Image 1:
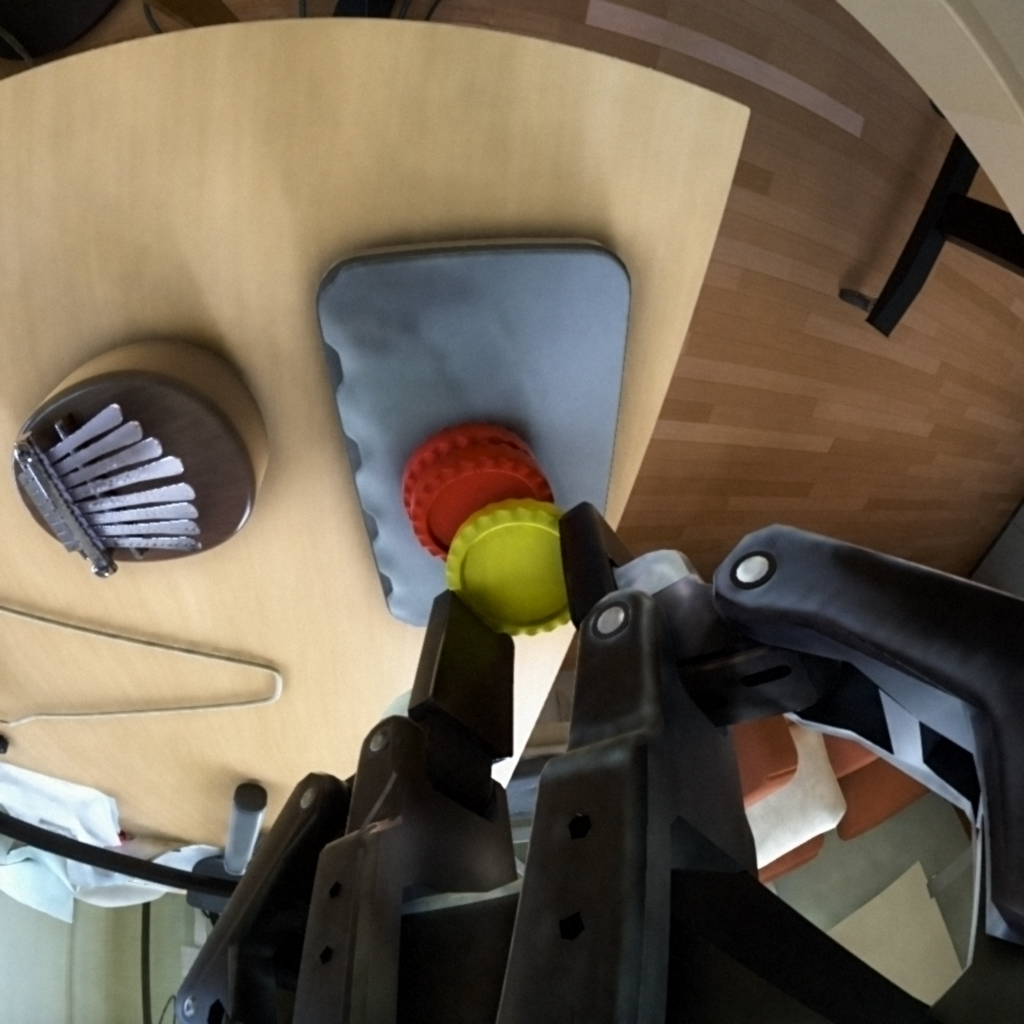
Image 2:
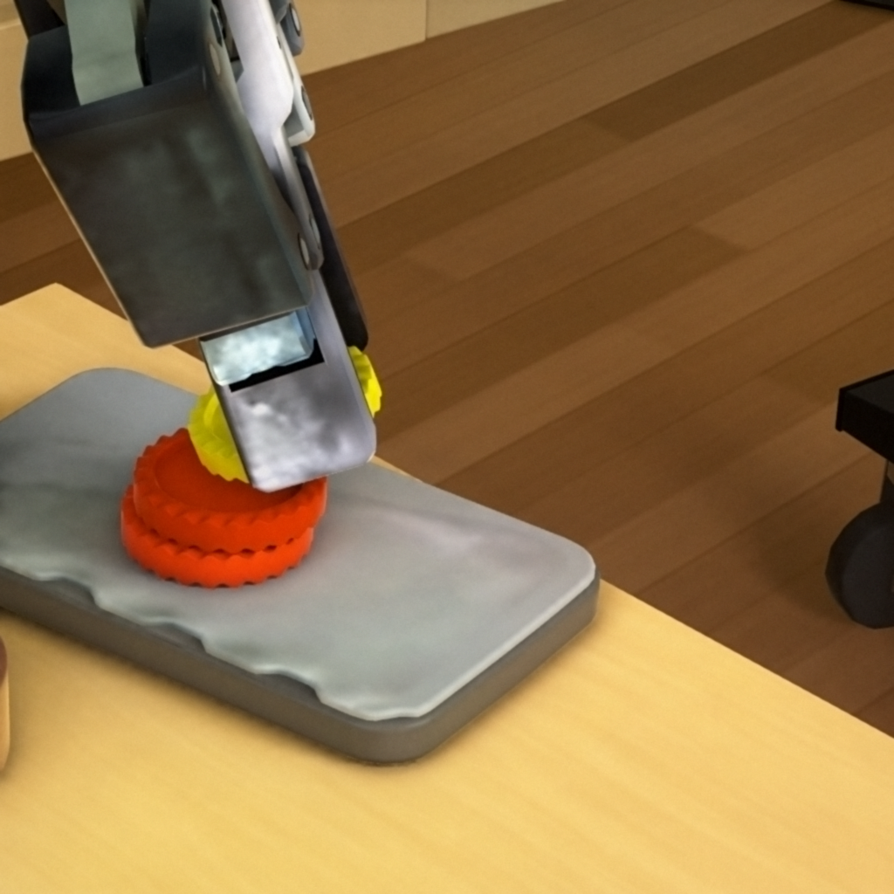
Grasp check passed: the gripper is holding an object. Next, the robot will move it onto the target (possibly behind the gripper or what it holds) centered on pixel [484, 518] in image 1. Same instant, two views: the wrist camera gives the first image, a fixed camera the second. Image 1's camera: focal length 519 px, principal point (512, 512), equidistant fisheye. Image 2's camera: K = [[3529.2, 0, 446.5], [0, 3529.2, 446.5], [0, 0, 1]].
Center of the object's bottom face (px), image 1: (521, 563)
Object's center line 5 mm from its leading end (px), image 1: (521, 575)
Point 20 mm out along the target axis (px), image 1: (499, 586)
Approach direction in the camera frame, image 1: [-0.18, -0.65, 0.74]
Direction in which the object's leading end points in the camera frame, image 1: [0.04, -0.42, 0.90]
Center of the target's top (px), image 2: (230, 469)
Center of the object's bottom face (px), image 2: (290, 424)
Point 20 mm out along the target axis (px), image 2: (231, 365)
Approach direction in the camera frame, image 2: [-0.04, 0.85, 0.52]
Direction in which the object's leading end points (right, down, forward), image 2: [0.31, 0.79, 0.52]
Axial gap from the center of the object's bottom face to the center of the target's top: 8.2 mm
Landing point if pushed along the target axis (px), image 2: (289, 467)
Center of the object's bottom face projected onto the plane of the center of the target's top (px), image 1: (514, 538)
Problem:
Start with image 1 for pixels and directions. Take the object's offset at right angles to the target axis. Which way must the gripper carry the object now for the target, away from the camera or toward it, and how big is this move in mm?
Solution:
Toward the camera, 8.2 mm.
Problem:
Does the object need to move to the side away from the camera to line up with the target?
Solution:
No
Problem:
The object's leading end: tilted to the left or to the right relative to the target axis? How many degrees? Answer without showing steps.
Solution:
Right, 10 degrees
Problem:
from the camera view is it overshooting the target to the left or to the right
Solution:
to the right
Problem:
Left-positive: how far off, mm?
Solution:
-5.5 mm
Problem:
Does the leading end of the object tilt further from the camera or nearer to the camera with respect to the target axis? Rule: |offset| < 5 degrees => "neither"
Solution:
Further
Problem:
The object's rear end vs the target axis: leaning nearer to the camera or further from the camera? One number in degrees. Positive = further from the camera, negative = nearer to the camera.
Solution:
-18
